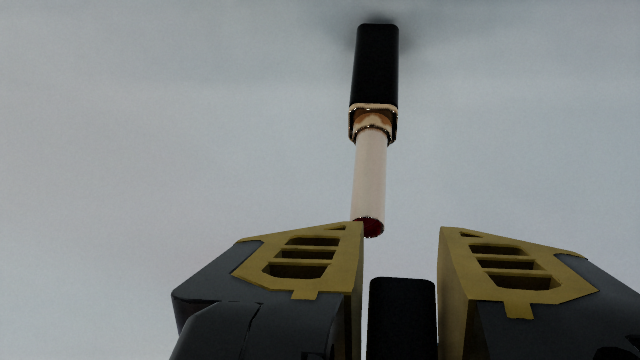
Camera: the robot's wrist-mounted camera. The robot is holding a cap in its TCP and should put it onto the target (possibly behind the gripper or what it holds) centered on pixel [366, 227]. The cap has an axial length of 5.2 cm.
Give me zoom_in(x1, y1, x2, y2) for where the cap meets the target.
zoom_in(320, 140, 520, 340)
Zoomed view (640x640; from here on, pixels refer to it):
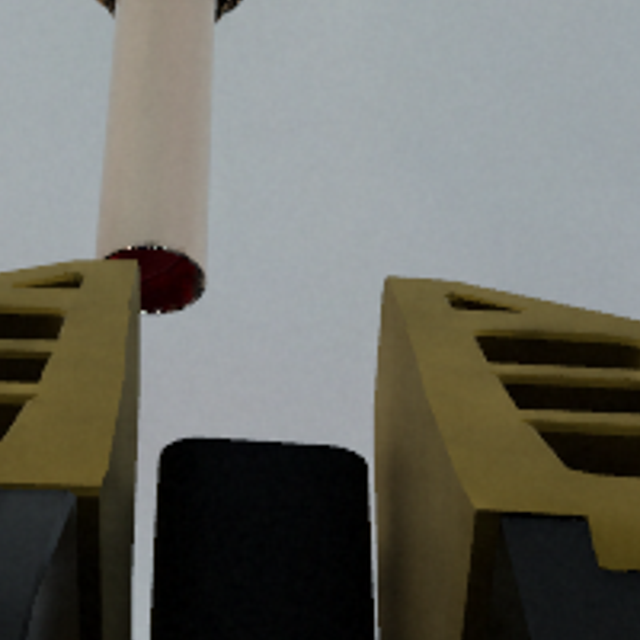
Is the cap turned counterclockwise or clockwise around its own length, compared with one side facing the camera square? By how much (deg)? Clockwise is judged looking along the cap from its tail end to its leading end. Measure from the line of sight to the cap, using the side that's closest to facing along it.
clockwise, 4 deg
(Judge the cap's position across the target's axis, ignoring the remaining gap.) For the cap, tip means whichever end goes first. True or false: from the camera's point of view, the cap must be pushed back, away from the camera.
True
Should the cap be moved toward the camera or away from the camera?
away from the camera
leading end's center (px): (258, 497)
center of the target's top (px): (149, 281)
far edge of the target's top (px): (149, 316)
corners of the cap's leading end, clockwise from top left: (160, 434), (373, 448), (350, 556), (153, 543)
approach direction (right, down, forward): [0.10, -0.73, 0.67]
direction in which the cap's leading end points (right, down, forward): [0.10, -0.73, 0.67]
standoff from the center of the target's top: 19.9 mm
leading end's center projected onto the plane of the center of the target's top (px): (260, 281)
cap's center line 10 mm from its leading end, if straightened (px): (257, 623)
